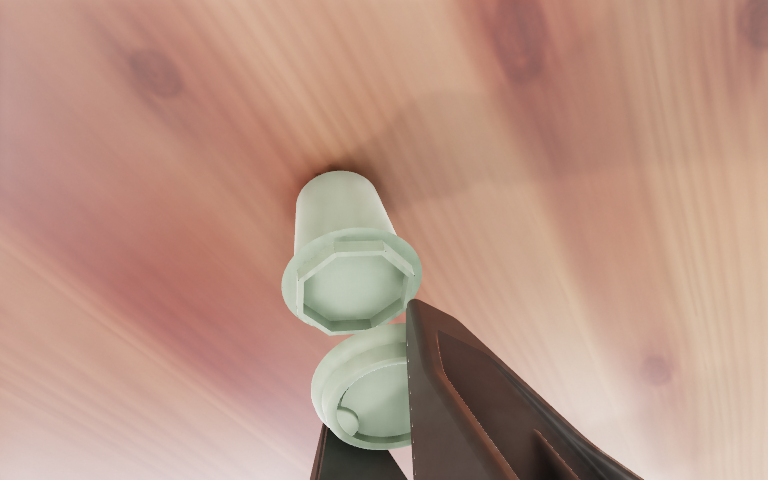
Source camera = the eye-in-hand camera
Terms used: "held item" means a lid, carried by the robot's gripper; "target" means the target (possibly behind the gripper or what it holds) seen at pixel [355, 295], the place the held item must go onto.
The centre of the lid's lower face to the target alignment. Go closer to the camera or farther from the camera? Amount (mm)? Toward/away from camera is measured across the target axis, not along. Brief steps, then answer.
Leading end at (390, 381), target at (355, 295)
Gap along the axis ≈ 22.1 mm
Pushed straight on, it lands at (374, 310)
Its miss has a component of 18.9 px farther from the camera
Scale that way ≈ 2.77 px/mm
Offset = 18.9 / 2.77 = 6.8 mm
Final answer: Closer, 6.8 mm
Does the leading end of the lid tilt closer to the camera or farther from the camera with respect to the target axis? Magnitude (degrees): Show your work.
Leading end at (390, 381)
10 mm back along its center line: (399, 417)
If it were straight, that would be at (399, 419)
The difference has a component of 1.8 px closer to the camera
At about 2.64 px/mm, that's 1.8 / 2.64 = 0.7 mm
Its back end leans asin(0.7 / 10) = 4° that way, so its leading end points farther from the camera
Final answer: Farther, 4°
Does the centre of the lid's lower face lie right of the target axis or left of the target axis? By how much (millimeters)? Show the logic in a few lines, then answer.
Leading end at (390, 381), target at (355, 295)
Gap along the axis ≈ 22.1 mm
Pushed straight on, it lands at (374, 310)
Its miss has a component of 15.9 px right
Scale that way ≈ 4.0 px/mm
Offset = 15.9 / 4.0 = 4.0 mm
Final answer: Right, 4.0 mm
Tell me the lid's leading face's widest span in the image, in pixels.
160 px
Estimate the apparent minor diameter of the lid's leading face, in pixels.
105 px
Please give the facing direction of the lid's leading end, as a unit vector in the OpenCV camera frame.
[-0.17, -0.58, 0.80]
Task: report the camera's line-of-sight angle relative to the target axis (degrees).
45°
